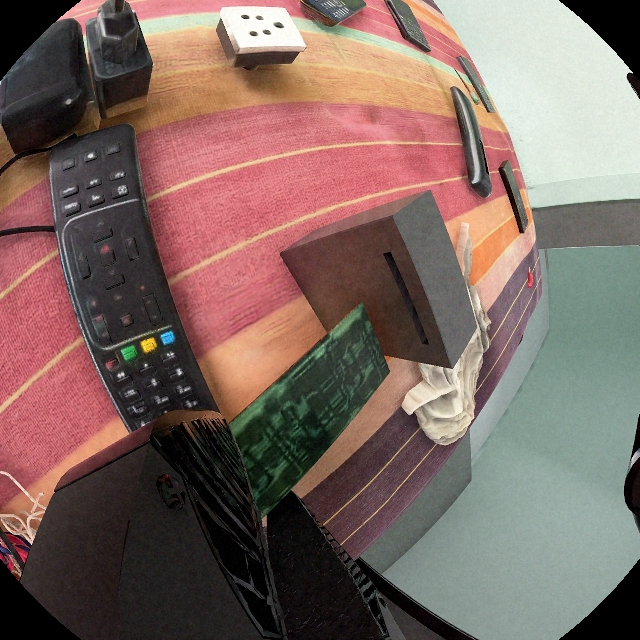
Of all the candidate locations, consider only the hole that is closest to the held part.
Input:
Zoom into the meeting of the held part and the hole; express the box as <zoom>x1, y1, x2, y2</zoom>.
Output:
<zoom>190, 160, 570, 540</zoom>
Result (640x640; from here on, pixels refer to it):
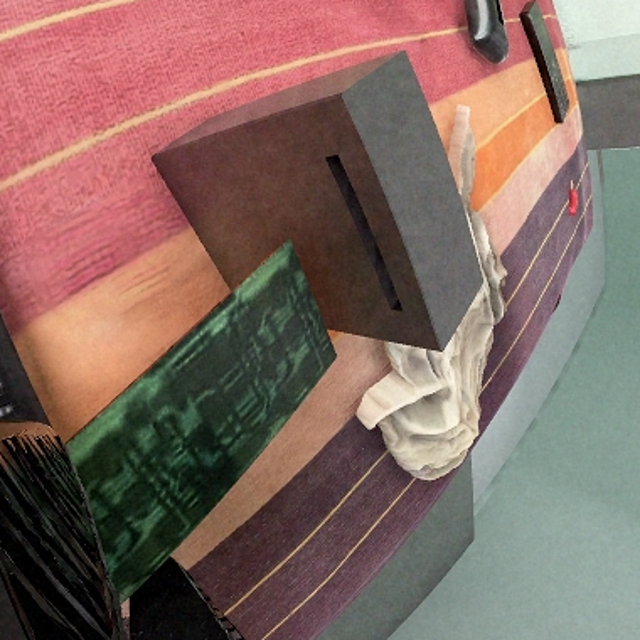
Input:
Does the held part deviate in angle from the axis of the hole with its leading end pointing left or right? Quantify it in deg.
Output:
left, 1°
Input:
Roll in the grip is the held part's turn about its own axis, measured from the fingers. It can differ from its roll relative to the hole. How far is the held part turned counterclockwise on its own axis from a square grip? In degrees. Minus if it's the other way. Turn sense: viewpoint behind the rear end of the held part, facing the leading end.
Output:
-1
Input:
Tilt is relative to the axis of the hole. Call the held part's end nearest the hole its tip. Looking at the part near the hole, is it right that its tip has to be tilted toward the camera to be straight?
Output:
Yes
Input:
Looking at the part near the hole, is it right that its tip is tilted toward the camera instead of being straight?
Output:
No
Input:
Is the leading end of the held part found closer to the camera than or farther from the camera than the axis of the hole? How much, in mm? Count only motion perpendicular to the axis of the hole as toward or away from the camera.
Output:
farther, 28.4 mm
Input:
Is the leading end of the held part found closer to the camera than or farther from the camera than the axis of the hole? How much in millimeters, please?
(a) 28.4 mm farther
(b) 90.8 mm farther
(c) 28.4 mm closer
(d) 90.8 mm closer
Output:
a
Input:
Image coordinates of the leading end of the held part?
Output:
[314, 301]
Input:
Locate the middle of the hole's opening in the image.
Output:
[368, 239]
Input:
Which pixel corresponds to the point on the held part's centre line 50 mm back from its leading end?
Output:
[193, 435]
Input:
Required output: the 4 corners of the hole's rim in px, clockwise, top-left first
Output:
[324, 157], [337, 154], [403, 311], [390, 309]
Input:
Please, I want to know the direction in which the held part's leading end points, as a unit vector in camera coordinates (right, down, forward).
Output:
[0.63, -0.55, 0.54]
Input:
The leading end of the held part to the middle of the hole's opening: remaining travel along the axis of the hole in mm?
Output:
5.4 mm
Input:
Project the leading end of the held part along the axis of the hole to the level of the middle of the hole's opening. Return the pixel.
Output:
[326, 289]
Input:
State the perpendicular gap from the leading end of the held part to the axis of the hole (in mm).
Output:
28.4 mm
